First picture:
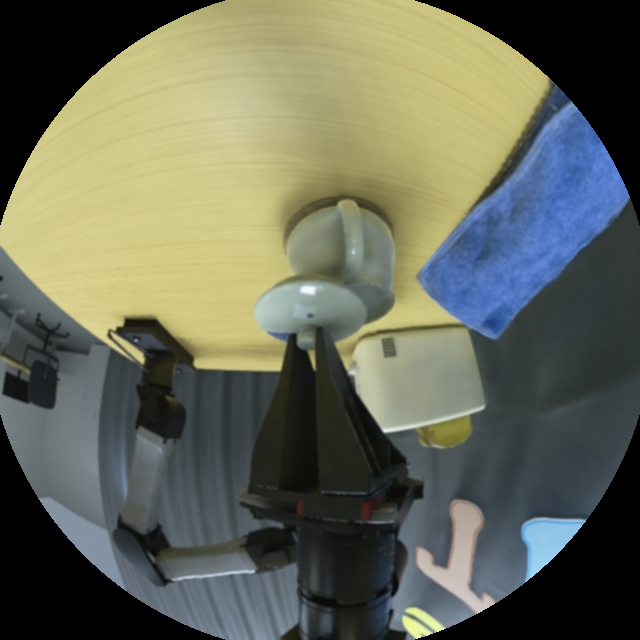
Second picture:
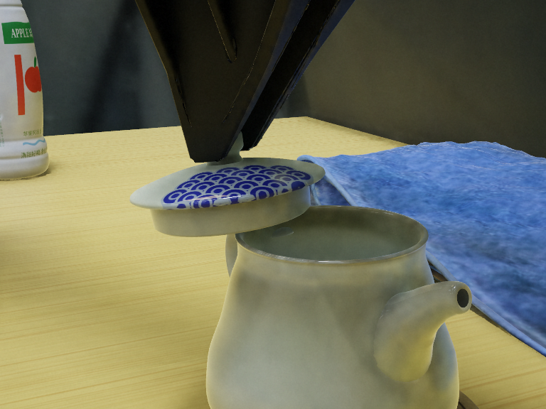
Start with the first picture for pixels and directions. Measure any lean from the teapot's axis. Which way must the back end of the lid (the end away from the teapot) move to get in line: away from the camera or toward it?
Away from the camera

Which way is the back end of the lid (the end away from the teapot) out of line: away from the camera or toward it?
Toward it

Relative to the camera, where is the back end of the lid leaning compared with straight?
Toward the camera

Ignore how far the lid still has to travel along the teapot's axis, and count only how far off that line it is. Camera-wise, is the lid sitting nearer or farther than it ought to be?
nearer

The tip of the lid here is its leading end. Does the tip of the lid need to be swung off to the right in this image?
No.

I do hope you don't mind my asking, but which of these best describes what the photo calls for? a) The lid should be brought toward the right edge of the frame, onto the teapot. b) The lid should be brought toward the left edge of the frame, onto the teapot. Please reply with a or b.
a

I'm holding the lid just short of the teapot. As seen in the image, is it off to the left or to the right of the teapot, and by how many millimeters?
To the left, 24.0 mm

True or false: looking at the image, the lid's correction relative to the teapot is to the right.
True
